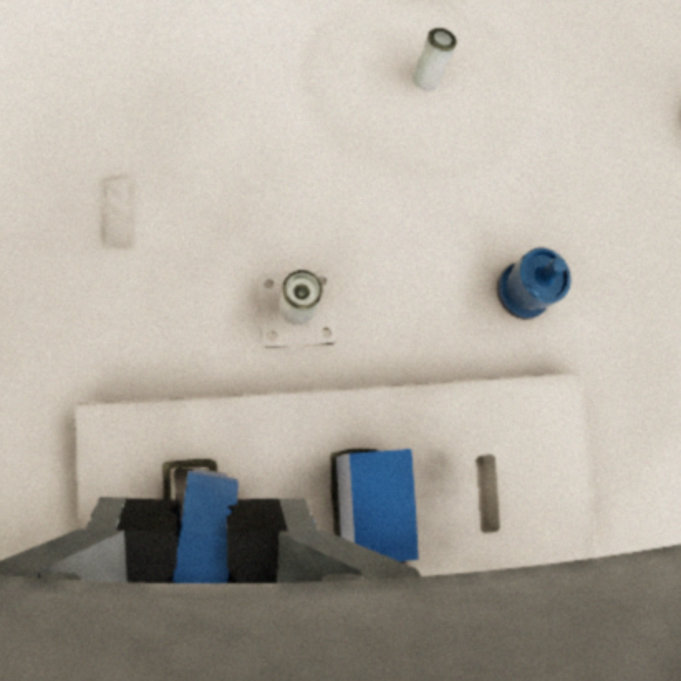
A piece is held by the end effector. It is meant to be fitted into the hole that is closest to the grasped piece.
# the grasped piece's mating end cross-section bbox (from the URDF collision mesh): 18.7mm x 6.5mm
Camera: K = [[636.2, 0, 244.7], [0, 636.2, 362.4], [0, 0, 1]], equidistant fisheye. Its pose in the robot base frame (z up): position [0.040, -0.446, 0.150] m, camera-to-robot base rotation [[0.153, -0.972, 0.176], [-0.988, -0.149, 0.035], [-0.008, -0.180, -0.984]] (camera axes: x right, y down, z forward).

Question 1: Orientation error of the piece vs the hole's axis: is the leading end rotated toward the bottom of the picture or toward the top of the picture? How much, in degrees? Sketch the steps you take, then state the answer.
Leading end at (203, 514)
20 mm back along its center line: (203, 548)
If it were straight, that would be at (195, 520)
The difference has a component of 27.8 px toward the bottom of the picture
At about 5.68 px/mm, that's 27.8 / 5.68 = 4.9 mm
Its tail end leans asin(4.9 / 20) = 14° that way, so its leading end points toward the top of the picture
Answer: Up, 14 deg
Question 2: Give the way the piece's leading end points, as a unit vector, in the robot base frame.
[0.23, 0.10, -0.97]
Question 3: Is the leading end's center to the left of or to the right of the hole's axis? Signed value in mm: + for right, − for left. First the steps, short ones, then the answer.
Leading end at (203, 514), hole at (191, 515)
Gap along the axis ≈ 3.7 mm
Pushed straight in, it lands at (205, 513)
Its miss has a component of 13.2 px right
Scale that way ≈ 4.75 px/mm
Offset = 13.2 / 4.75 = 2.8 mm
Answer: +2.8
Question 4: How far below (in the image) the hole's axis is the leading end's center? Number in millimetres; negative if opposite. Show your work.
Leading end at (203, 514), hole at (191, 515)
Gap along the axis ≈ 3.7 mm
Pushed straight in, it lands at (205, 513)
Its miss has a component of 2.9 px toward the top of the picture
Scale that way ≈ 4.71 px/mm
Offset = 2.9 / 4.71 = 0.6 mm
Answer: -0.6
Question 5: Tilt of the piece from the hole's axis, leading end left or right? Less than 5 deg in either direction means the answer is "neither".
neither
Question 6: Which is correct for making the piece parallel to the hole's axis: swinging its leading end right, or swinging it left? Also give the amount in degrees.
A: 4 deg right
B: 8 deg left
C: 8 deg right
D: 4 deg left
A
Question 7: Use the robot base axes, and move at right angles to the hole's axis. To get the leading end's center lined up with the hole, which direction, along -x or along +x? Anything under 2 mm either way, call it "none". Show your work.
Move right ≈ -2.8 mm, along [0.15, -0.99, 0.00]
Move toward the bottom of the picture ≈ 0.6 mm, along [-0.99, -0.15, 0.00]
x: -2.8 × 0.15 + 0.6 × -0.99 = -1.0 mm
Answer: none
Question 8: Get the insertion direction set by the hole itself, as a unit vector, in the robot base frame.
[0.00, 0.00, -1.00]
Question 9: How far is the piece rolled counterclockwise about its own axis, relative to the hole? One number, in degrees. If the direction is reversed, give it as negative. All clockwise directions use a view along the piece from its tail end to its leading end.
-13
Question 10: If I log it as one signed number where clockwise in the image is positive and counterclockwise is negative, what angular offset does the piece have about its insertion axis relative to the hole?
13°
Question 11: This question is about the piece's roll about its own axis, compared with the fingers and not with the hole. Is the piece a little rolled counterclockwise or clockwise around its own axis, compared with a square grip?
Clockwise
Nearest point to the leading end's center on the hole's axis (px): (190, 516)
